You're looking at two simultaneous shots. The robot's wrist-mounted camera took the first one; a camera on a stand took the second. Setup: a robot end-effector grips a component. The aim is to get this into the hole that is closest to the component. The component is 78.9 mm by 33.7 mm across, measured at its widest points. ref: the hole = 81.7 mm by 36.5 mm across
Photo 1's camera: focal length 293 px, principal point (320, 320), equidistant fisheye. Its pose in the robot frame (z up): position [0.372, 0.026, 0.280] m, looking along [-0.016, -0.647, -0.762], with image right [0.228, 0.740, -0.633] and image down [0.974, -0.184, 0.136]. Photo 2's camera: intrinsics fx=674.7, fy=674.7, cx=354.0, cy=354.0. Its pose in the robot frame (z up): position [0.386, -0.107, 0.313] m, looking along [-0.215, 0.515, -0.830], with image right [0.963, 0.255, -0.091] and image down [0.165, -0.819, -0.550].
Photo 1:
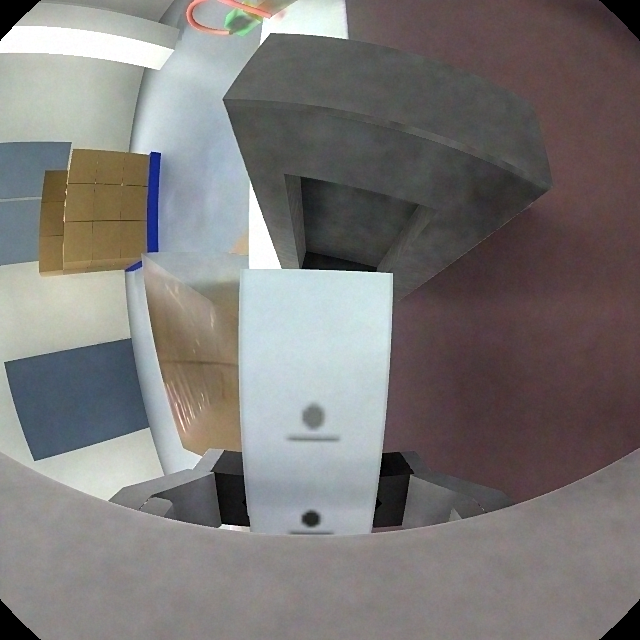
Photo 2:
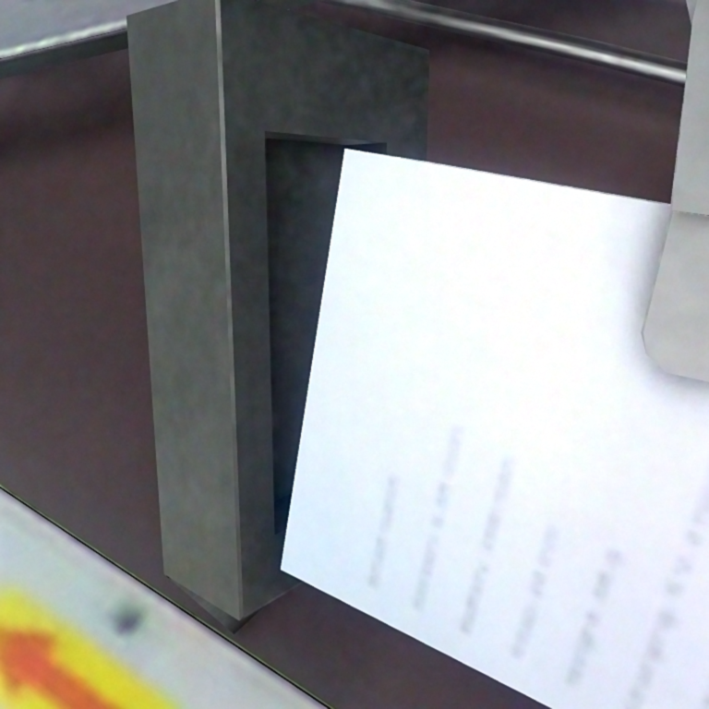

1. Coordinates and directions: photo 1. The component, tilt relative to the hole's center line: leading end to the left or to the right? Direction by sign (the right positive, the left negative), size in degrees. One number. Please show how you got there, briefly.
Leading end at (314, 284)
50 mm back along its center line: (311, 421)
If it were straight, that would be at (281, 424)
The difference has a component of 27.9 px to the right
At about 2.81 px/mm, that's 27.9 / 2.81 = 9.9 mm
Its tail end leans asin(9.9 / 50) = 11° that way, so its leading end points to the left
=> -11

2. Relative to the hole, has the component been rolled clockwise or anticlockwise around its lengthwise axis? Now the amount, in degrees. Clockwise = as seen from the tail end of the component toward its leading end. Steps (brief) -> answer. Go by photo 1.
Across its leading end, its midline runs from (266, 283) to (362, 286)
Matched to the hole, that would run from (267, 283) to (362, 286)
So it's rolled about 2° clockwise
=> 2 degrees clockwise

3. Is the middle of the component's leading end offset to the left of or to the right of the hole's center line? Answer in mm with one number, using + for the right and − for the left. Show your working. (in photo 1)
Leading end at (314, 284), hole at (345, 251)
Gap along the axis ≈ 13.5 mm
Pushed straight in, it lands at (323, 249)
Its miss has a component of 21.9 px to the left
Scale that way ≈ 2.8 px/mm
Offset = 21.9 / 2.8 = 7.8 mm
=> -7.8

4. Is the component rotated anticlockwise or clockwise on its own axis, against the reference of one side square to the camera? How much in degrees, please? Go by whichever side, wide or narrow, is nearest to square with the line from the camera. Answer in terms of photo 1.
1 degree clockwise

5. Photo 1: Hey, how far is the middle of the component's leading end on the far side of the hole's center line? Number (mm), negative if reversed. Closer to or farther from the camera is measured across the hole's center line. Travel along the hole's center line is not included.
2.7

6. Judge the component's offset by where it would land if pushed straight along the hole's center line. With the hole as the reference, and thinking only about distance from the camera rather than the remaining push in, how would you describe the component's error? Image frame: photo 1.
Further from the camera than the target

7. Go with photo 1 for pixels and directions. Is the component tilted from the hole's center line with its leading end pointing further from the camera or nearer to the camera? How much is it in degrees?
10 degrees nearer
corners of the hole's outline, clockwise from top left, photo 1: (283, 173), (438, 210), (372, 290), (300, 273)
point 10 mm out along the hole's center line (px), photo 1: (339, 278)
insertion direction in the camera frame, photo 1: [0.22, -0.97, 0.13]
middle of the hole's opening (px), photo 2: (332, 333)
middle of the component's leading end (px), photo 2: (355, 361)
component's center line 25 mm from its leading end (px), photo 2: (474, 400)
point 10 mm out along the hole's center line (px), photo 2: (367, 340)
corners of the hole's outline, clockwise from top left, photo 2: (264, 130), (386, 142), (381, 481), (274, 535)
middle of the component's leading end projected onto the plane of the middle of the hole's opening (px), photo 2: (307, 350)
